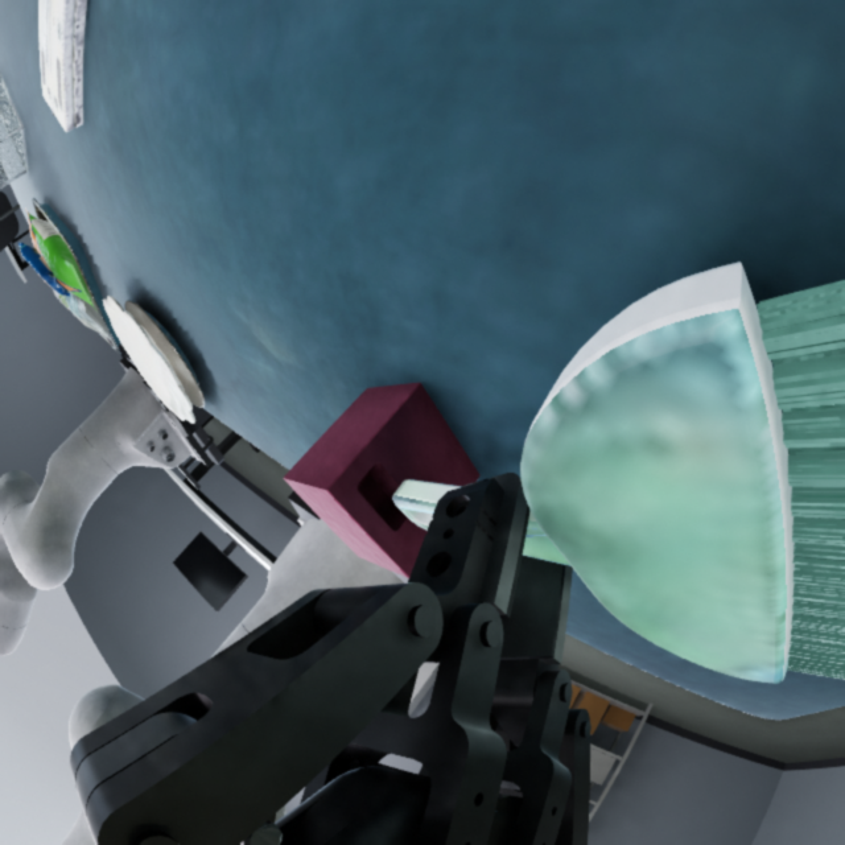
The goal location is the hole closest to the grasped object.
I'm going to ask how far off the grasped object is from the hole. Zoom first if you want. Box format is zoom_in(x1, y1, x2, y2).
zoom_in(350, 330, 720, 700)
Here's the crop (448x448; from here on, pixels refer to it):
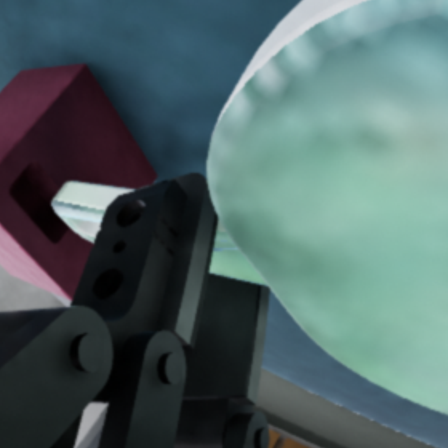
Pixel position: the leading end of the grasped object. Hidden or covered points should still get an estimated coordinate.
(70, 210)
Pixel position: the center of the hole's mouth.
(45, 203)
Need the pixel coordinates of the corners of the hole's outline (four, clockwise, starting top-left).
(34, 157), (79, 214), (55, 246), (6, 190)
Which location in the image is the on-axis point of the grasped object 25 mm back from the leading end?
(122, 221)
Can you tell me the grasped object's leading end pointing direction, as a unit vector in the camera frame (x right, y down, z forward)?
[-0.59, 0.03, 0.81]
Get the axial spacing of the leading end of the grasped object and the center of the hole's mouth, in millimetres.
5
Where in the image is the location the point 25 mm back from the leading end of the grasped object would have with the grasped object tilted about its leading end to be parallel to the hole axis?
(129, 223)
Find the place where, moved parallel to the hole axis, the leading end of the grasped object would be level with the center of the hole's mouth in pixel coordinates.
(60, 208)
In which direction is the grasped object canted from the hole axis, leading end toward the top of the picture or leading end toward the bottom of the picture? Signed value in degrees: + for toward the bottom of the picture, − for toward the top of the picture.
0
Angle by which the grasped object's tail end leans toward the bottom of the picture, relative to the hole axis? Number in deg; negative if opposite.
0
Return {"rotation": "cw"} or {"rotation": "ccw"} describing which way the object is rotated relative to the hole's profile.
{"rotation": "ccw"}
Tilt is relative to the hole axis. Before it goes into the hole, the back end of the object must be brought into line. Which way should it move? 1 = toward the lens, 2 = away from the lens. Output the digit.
2
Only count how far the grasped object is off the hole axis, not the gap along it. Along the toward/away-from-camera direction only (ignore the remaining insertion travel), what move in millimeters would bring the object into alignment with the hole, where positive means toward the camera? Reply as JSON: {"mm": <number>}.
{"mm": 6}
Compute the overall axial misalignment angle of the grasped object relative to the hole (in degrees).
6
